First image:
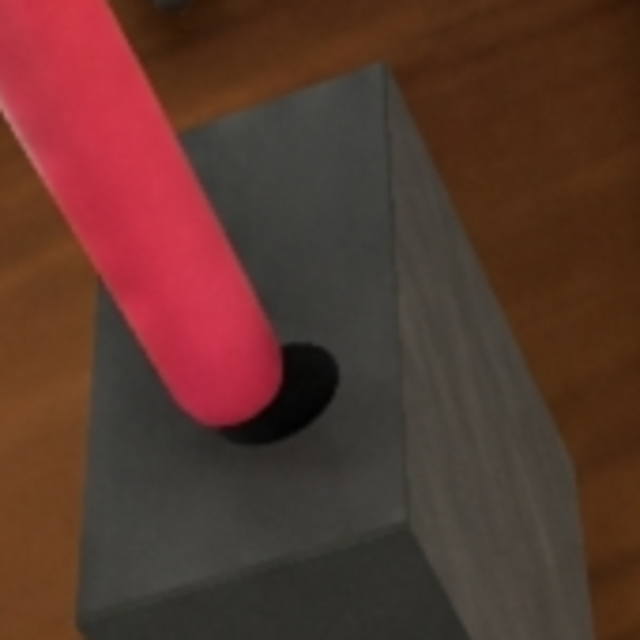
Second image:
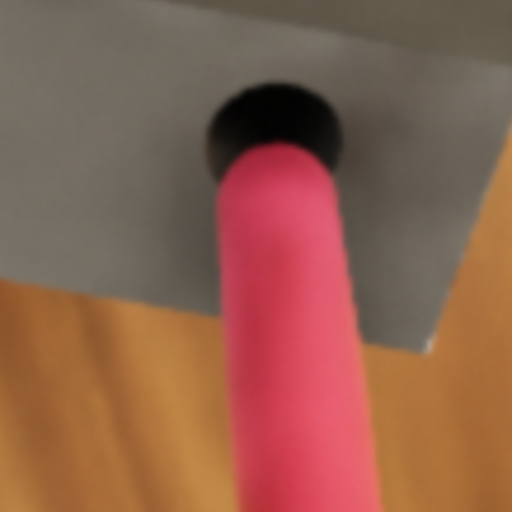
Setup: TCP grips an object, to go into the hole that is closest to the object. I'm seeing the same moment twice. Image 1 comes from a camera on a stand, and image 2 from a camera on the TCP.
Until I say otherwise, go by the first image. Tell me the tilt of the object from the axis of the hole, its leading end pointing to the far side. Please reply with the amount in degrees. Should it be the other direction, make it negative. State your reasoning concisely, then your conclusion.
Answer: If it were straight, the object would be seen about 51° from end-on
It's seen about 51° from end-on
Its back end leans 51 - 51 = 0°
Answer: 0
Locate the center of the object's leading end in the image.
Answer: (240, 397)
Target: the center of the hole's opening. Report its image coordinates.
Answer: (275, 393)
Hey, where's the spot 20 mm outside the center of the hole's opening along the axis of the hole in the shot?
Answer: (166, 201)
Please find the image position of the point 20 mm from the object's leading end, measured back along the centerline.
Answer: (133, 202)
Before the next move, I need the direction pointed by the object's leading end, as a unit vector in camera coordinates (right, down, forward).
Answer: [0.39, 0.63, 0.67]
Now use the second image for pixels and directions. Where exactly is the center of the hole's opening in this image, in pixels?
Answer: (273, 144)
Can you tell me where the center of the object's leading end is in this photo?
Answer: (274, 181)
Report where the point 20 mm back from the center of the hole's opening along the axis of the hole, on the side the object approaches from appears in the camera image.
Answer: (286, 290)
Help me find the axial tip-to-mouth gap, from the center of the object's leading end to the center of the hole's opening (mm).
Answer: 1.3
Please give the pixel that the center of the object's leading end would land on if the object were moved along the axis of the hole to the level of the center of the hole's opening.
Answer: (273, 172)
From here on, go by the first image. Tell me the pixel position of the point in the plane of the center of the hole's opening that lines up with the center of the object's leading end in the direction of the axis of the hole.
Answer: (247, 408)
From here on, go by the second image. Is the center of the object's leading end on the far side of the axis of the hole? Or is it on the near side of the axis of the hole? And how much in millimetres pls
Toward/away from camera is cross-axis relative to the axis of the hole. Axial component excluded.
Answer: 2.4 mm to the far side
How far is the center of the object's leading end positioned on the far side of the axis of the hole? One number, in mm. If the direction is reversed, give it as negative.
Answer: 2.4
